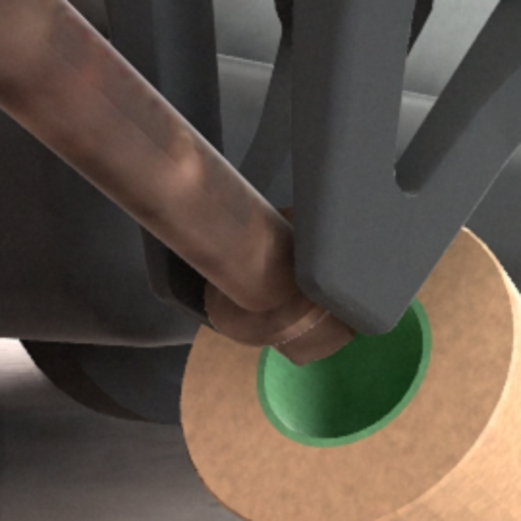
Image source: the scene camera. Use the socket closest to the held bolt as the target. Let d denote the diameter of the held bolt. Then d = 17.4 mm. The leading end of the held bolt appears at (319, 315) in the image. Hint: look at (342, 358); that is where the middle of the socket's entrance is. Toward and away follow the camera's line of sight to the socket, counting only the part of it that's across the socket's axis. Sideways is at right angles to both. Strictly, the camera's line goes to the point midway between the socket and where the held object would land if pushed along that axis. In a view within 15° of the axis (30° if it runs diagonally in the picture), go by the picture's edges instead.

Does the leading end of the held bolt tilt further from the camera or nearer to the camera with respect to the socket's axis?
nearer
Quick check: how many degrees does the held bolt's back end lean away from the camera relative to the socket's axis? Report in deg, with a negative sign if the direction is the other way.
4
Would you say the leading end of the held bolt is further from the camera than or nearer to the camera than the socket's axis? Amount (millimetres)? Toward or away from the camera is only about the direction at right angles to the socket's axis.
3.9 mm nearer
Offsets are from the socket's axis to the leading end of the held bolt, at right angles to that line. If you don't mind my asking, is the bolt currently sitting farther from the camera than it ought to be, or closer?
closer
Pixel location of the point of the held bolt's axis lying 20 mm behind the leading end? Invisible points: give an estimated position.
(216, 221)
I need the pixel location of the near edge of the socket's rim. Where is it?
(394, 407)
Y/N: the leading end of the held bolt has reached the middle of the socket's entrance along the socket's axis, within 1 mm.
no
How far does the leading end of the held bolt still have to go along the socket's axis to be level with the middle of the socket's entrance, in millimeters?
14.1 mm
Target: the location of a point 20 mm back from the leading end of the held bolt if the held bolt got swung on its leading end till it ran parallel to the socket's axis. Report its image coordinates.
(226, 225)
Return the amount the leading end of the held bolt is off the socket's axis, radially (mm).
4.4
